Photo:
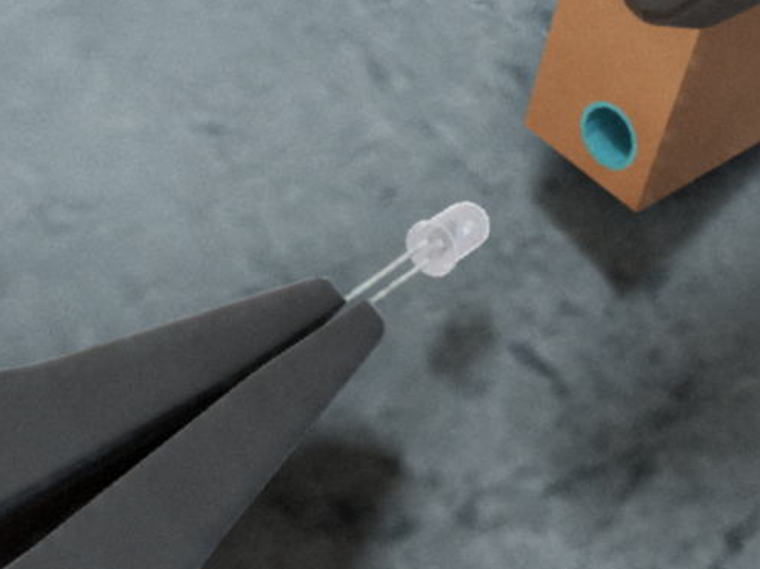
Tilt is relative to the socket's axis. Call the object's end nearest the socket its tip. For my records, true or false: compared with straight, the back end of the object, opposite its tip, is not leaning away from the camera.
True
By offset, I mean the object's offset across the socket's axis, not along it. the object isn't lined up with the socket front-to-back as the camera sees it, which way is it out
back, away from the camera
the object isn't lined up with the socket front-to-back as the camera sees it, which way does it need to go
forward, toward the camera
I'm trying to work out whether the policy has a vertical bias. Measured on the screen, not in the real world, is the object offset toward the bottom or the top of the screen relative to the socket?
Bottom
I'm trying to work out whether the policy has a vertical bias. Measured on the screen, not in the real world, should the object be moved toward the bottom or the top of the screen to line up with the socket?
Top
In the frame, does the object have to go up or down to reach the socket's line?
It has to go up in the frame.
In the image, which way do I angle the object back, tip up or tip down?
Tip down
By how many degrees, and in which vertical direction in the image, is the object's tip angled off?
4.2° up
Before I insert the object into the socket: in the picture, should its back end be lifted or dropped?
Lifted
